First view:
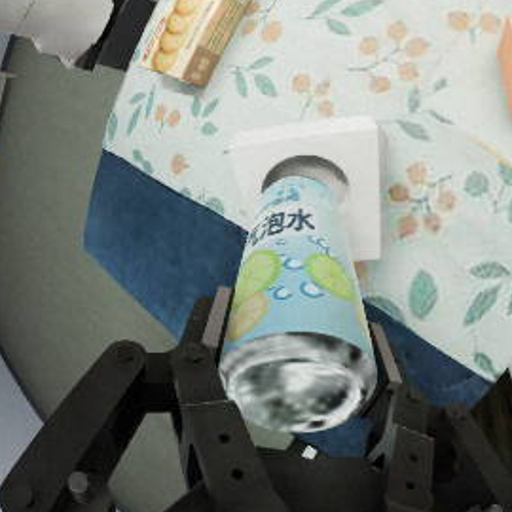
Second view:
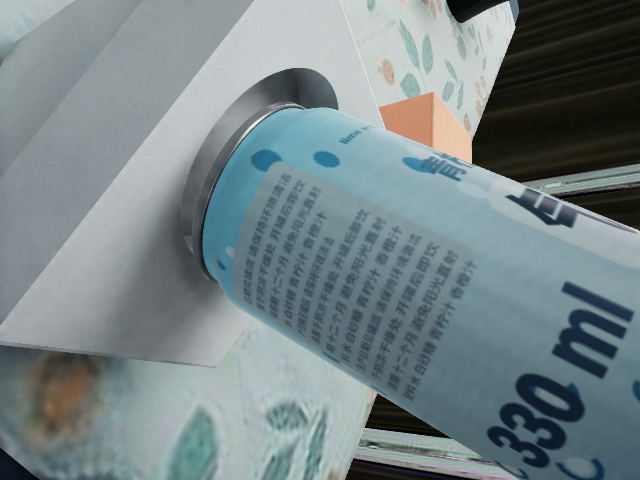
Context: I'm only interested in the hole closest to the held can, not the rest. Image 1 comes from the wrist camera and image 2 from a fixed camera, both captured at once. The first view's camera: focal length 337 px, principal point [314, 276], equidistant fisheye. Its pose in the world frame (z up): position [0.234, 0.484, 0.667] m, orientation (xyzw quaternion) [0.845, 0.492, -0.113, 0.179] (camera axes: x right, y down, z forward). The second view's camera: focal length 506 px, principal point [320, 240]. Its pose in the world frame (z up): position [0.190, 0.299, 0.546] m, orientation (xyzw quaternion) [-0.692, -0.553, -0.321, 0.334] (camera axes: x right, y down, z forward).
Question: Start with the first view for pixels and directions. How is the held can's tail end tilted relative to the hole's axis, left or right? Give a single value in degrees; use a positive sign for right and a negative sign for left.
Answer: 1
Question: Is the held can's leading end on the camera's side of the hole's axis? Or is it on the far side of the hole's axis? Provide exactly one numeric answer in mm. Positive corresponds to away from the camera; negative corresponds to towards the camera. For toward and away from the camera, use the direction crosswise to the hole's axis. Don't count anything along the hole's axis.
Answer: 8.0
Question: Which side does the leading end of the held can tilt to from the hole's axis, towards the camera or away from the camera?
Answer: away
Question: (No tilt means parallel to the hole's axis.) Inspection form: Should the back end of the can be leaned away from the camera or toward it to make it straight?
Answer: The back end should be leaned 8° away from the camera.
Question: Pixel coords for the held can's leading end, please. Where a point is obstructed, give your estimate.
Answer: [297, 210]
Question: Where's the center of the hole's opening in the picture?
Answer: [305, 195]
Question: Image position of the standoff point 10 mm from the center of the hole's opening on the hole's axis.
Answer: [305, 203]
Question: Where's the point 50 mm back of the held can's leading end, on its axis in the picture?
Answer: [297, 248]
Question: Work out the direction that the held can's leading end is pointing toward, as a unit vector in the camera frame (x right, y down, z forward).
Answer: [-0.04, -0.59, 0.81]
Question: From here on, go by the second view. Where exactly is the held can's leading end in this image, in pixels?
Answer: [259, 195]
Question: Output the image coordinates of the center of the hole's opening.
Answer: [269, 174]
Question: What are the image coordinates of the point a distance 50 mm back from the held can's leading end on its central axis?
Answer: [431, 281]
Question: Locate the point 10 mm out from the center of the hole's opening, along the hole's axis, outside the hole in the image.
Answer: [295, 191]
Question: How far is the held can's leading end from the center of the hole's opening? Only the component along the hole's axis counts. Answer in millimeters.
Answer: 5.9 mm
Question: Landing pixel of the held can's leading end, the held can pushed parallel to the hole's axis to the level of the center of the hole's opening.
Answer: [244, 185]
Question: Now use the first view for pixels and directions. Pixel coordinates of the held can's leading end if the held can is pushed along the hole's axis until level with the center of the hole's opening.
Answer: [297, 205]
